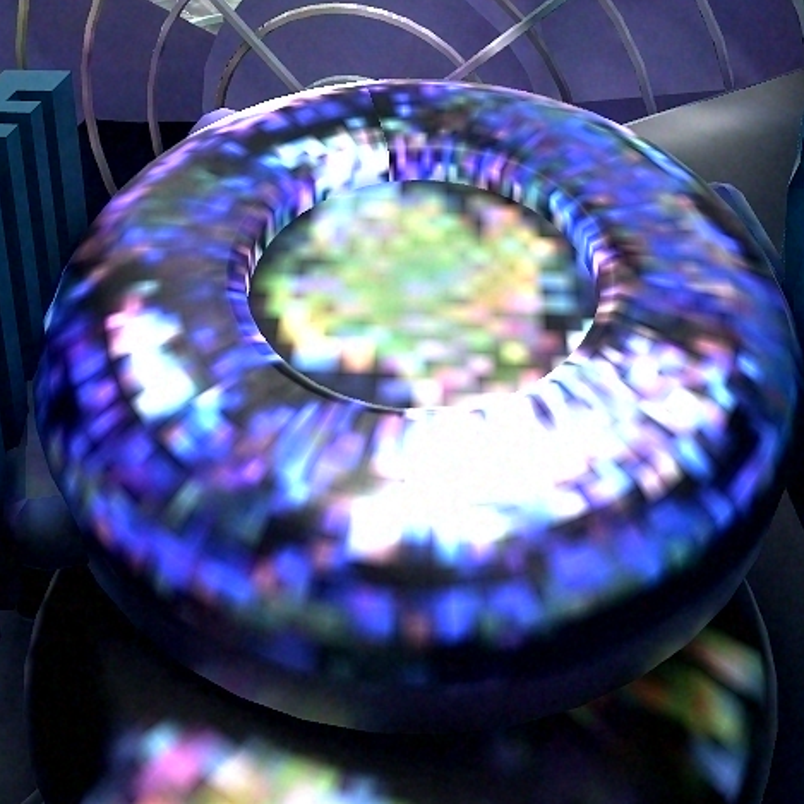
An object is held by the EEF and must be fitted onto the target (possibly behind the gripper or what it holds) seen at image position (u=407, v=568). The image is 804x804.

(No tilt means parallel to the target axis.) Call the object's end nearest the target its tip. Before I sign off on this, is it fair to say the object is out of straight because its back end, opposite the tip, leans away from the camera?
No

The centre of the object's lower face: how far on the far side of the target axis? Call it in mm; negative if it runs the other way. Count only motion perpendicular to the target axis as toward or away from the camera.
10

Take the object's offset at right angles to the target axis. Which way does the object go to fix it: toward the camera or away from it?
Toward the camera, 10 mm.

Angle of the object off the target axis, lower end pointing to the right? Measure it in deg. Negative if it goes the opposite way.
1

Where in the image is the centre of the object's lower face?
[419, 398]

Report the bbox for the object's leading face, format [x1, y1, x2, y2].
[57, 169, 778, 747]

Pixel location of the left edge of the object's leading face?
[66, 385]

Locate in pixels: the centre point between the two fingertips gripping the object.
[423, 261]

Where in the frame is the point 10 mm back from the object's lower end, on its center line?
[422, 288]

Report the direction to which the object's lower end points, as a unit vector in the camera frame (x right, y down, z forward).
[-0.02, 0.71, 0.70]

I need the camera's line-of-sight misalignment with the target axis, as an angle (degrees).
42

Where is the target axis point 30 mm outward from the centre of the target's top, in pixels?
[427, 114]

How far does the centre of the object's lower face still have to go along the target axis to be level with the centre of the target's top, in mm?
5 mm

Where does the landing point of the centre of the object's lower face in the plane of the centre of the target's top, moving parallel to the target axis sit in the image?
[417, 455]

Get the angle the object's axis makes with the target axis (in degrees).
11
